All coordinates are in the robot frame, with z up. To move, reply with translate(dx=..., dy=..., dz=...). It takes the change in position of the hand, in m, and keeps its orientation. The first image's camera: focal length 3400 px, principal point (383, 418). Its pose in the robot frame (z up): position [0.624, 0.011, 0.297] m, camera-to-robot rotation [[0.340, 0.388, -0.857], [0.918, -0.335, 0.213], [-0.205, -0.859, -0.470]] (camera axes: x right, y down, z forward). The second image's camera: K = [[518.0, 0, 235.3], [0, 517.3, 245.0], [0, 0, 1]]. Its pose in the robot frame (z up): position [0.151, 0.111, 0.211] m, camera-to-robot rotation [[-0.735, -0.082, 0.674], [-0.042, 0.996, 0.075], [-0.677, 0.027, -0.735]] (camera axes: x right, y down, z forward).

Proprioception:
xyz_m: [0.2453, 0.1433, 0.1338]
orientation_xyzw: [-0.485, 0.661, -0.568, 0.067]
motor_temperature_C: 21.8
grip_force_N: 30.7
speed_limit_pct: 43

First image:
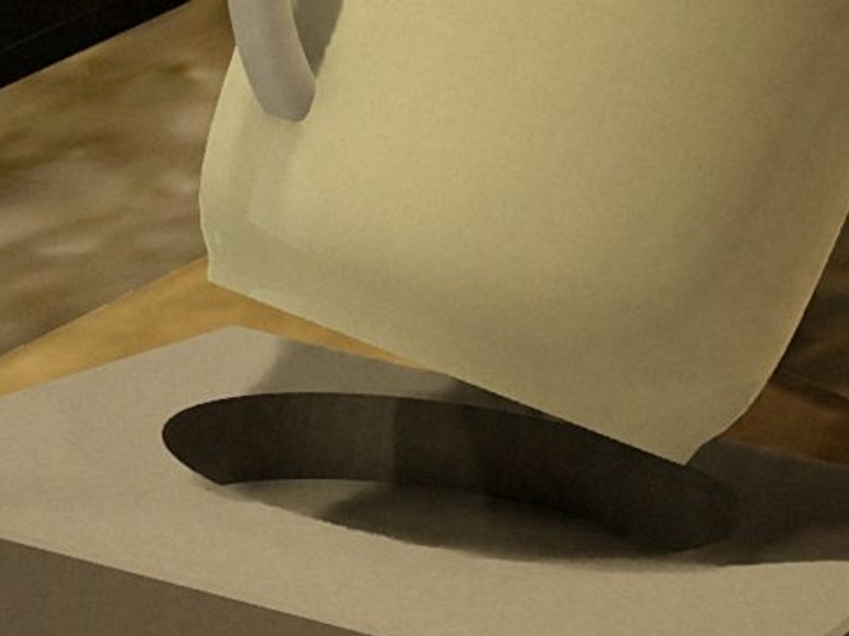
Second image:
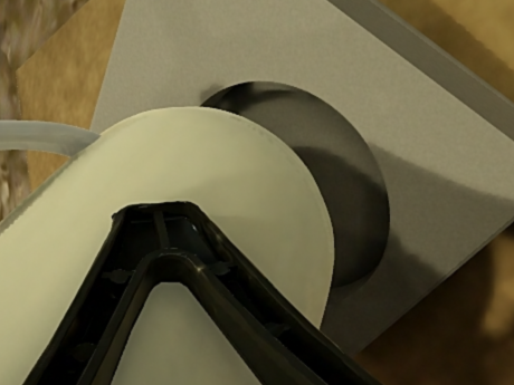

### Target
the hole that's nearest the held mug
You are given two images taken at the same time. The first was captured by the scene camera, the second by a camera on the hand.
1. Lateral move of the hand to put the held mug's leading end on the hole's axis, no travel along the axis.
translate(dx=-0.0075, dy=0.0056, dz=-0.0036)
